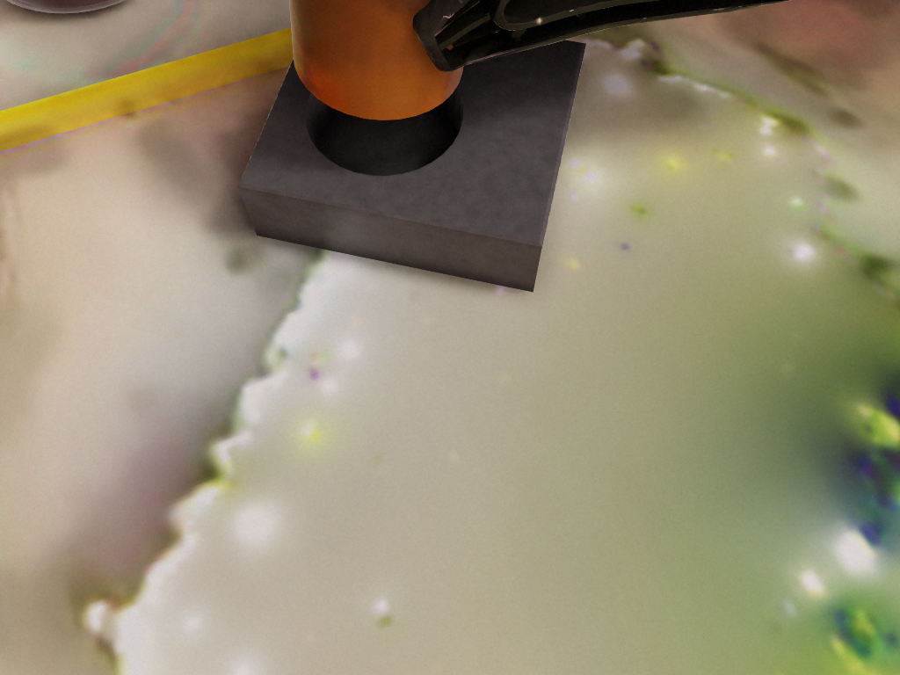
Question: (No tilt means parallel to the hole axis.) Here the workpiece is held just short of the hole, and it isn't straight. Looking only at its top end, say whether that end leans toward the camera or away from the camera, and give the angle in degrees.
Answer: Away from the camera, 2.4°

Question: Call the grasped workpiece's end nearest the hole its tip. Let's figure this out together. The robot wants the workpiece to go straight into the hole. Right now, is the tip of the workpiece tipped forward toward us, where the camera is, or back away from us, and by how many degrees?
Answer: Forward toward us, 2.4 degrees.

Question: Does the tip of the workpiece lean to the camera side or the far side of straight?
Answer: It leans to the camera side, by 2.4°.

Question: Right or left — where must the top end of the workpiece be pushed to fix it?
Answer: It must be pushed to the left.

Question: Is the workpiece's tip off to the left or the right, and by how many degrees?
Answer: The left, 6.4°
